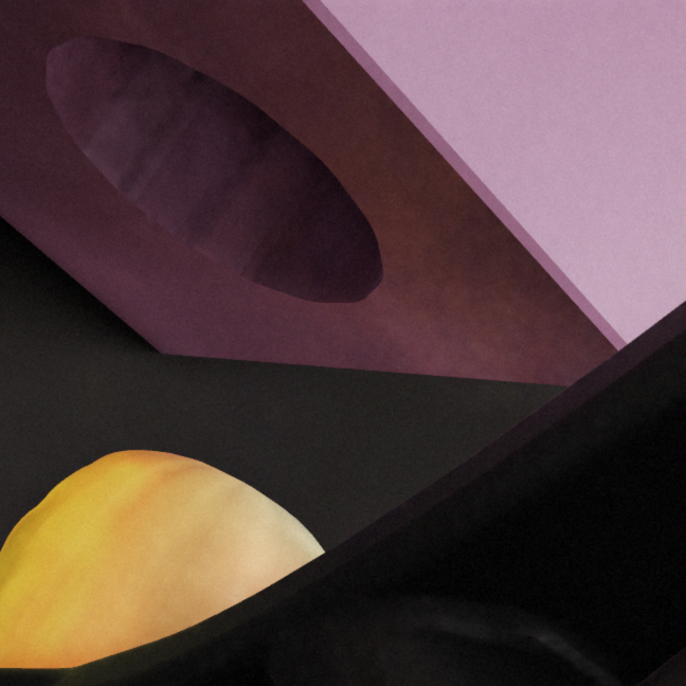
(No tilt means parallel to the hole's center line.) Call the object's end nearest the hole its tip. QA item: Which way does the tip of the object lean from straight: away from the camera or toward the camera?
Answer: The tip leans 3° toward the camera.
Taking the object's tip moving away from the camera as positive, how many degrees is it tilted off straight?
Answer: -3°
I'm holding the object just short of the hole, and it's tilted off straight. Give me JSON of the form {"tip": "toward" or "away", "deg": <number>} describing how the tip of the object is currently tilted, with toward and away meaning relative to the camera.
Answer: {"tip": "toward", "deg": 3}
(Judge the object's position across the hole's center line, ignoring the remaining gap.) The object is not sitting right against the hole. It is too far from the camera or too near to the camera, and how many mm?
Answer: Too far from the camera, by 1.7 mm.
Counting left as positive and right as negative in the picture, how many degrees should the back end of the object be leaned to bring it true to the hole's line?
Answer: 3°
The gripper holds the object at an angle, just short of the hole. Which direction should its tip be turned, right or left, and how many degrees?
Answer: Right, 3 degrees
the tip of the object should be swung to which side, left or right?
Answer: right
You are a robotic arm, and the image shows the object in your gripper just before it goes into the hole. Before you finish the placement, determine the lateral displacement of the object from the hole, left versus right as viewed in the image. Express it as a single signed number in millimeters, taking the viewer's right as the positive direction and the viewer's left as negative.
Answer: +18.6 mm
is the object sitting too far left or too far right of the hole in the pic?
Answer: too far right
